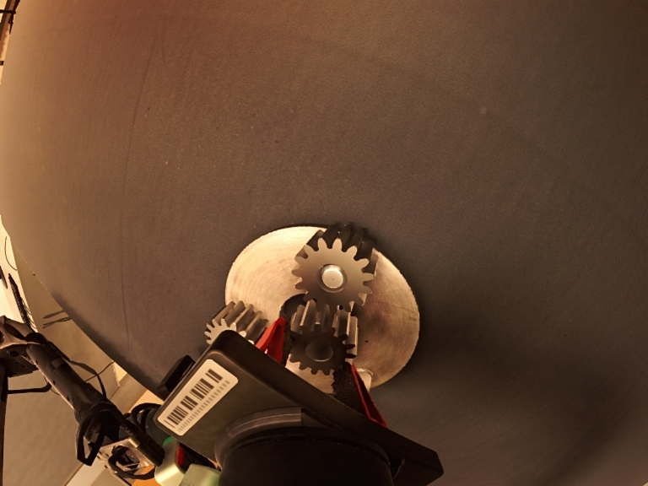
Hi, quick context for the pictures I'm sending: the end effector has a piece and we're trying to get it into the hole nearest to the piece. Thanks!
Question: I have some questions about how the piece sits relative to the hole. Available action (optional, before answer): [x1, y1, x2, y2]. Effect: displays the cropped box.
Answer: [270, 240, 440, 410]
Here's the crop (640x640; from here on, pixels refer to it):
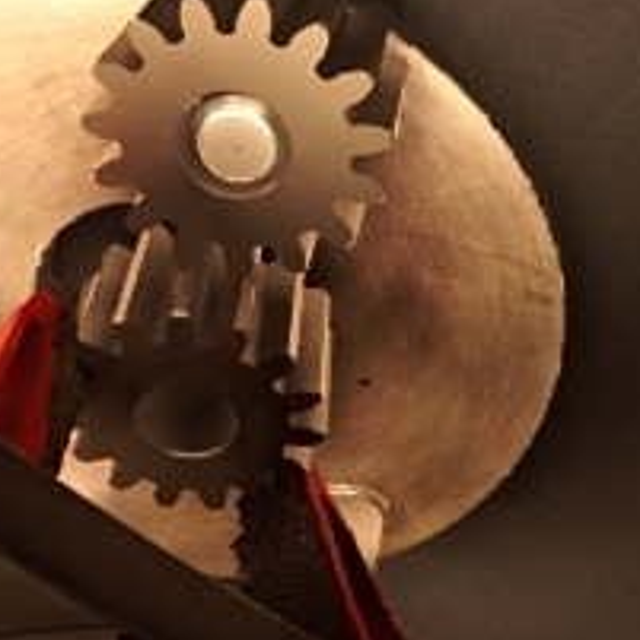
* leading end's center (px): (206, 318)
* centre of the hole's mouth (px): (167, 325)
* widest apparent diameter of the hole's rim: 284 px
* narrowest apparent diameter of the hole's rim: 214 px
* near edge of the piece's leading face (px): (250, 224)
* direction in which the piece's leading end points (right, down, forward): [0.13, -0.38, 0.92]
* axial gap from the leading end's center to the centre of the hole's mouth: 5 mm
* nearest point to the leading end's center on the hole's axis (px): (160, 341)
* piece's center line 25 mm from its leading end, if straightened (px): (165, 412)
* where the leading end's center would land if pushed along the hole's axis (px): (213, 302)
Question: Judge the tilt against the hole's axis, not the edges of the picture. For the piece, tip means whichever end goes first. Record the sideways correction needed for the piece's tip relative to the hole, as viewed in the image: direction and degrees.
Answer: Right, 7°
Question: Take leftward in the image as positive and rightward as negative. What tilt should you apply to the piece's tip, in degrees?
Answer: -7°
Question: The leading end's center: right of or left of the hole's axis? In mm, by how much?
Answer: right, 6 mm
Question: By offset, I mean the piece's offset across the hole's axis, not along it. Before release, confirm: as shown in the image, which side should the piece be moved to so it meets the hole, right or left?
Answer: Left
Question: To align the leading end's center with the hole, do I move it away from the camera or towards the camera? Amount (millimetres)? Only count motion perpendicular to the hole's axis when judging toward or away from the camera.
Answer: away, 9 mm
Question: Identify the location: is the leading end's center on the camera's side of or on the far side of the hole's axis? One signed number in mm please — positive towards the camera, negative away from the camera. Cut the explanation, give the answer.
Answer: 9
